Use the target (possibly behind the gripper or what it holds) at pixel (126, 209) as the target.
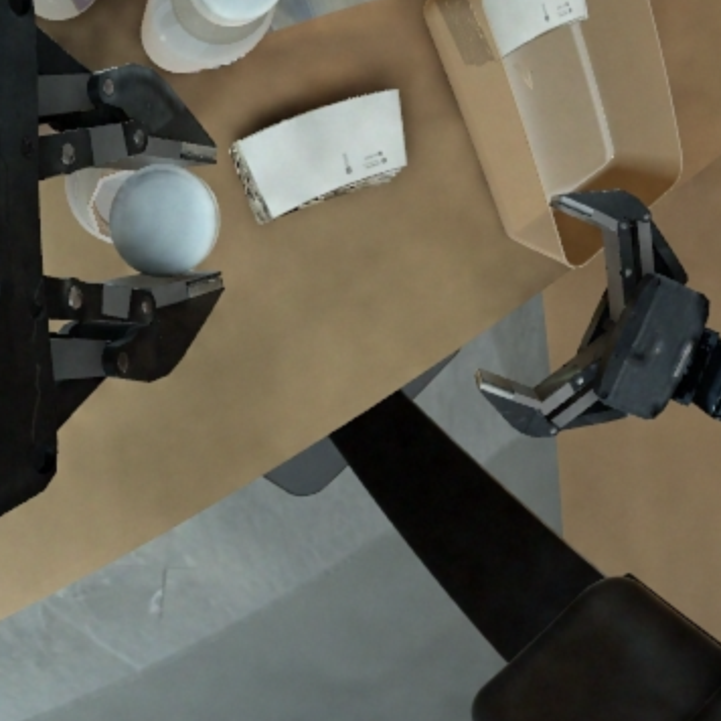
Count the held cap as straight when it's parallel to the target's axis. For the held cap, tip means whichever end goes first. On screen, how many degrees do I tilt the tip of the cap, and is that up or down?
14°, up
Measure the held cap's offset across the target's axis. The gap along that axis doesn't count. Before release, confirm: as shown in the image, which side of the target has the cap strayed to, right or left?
Right
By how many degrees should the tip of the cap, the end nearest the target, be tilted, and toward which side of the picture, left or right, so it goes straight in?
10° to the left
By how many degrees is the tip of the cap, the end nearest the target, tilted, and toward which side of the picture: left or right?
10° to the right
